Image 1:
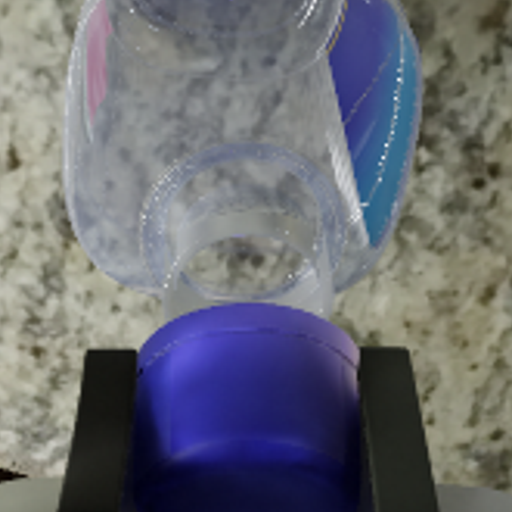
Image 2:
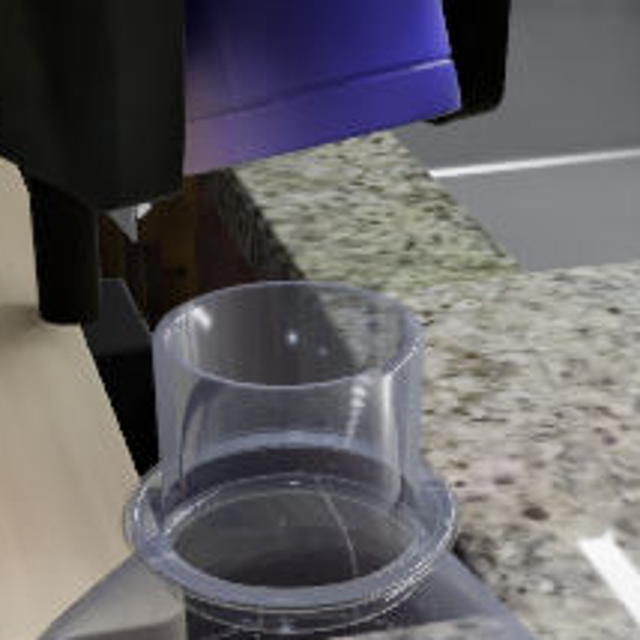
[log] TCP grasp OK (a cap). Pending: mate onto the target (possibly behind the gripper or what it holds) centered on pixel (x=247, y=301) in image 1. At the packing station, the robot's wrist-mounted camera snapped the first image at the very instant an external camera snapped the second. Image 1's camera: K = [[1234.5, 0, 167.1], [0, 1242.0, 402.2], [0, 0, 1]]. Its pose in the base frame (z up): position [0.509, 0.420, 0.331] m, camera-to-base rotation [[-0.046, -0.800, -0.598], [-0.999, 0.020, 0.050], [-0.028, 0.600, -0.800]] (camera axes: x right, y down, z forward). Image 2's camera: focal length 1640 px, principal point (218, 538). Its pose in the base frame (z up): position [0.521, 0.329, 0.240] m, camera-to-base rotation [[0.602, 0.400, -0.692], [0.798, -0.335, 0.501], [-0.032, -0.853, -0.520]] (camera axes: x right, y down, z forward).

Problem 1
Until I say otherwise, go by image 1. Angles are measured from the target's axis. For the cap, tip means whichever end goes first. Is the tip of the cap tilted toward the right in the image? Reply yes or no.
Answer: yes

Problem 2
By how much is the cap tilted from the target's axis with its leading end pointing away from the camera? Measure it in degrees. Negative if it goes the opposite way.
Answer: -20

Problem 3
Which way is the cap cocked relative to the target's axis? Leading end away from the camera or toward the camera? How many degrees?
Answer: 20° toward
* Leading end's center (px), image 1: (248, 370)
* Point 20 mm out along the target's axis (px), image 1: (251, 381)
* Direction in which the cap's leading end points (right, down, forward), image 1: [0.03, -0.84, 0.54]
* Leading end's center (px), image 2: (287, 149)
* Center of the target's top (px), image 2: (287, 333)
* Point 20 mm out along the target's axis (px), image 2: (285, 121)
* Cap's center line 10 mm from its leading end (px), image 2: (263, 32)
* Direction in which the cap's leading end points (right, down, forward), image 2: [0.22, 0.95, 0.24]
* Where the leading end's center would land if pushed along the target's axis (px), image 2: (289, 331)
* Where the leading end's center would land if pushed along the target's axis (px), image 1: (245, 301)
